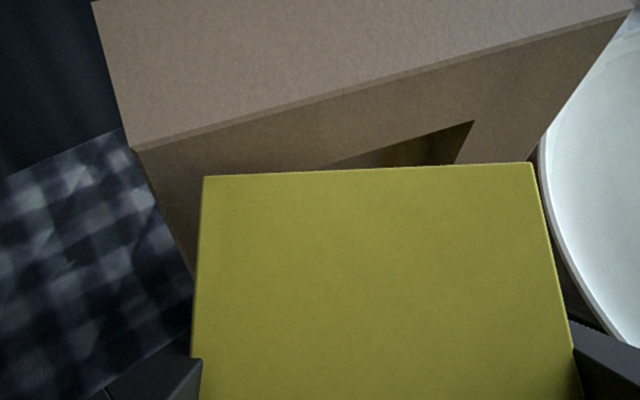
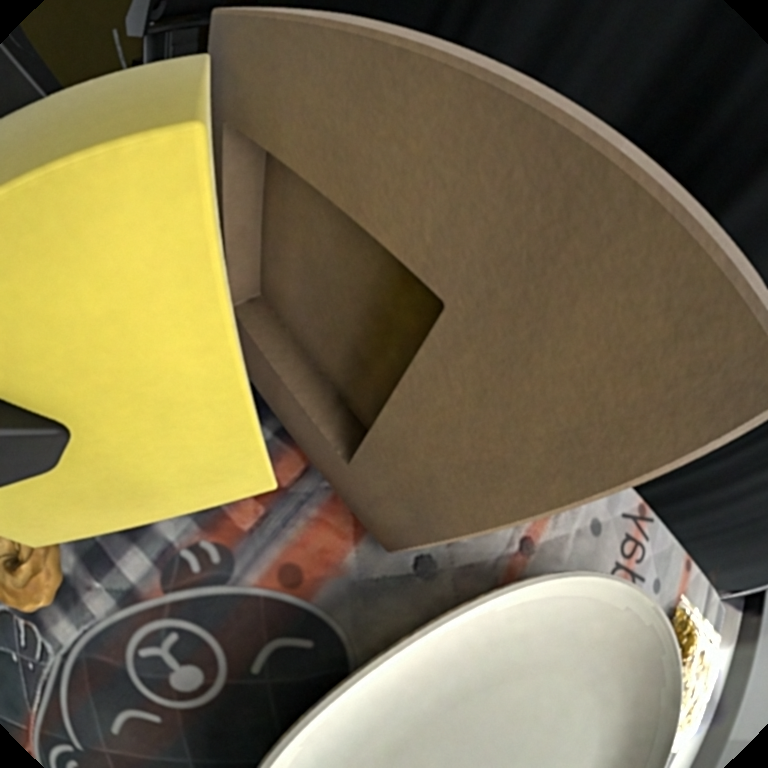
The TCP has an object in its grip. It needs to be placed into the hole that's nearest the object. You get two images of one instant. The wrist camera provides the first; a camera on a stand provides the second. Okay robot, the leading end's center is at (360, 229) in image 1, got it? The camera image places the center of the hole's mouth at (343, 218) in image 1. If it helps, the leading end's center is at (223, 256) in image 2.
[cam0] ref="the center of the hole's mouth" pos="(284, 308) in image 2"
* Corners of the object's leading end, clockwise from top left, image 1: (200, 174), (532, 159), (462, 264), (250, 273)
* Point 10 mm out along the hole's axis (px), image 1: (358, 251)
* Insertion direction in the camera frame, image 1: [-0.36, -0.83, 0.43]
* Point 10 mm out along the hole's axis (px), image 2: (242, 328)
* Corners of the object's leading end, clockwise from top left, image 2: (210, 53), (278, 488), (228, 281), (208, 119)
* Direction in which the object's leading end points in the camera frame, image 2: [0.90, -0.24, 0.36]
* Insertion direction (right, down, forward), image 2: [0.72, -0.48, 0.51]
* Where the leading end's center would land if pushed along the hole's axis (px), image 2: (283, 234)
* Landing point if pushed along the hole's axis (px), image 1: (341, 188)
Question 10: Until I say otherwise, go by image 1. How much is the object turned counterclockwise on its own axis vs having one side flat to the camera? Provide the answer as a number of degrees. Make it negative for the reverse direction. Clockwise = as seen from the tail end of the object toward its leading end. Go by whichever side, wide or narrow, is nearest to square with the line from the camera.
-3
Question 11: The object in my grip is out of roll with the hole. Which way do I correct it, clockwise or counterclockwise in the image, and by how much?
Clockwise, by 5°.
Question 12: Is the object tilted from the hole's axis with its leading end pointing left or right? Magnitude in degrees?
19° right
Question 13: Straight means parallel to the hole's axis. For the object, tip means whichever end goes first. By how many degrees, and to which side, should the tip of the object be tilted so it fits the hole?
19° to the left
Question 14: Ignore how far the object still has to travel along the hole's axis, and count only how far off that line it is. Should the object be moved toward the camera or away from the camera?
away from the camera
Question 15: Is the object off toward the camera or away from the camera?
toward the camera
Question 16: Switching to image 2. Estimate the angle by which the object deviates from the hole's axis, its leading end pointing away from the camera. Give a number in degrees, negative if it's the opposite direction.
-15
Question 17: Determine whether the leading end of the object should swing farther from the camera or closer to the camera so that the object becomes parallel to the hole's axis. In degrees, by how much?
15° farther
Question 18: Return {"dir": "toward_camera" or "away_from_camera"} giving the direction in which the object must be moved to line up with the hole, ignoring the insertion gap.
{"dir": "away_from_camera"}
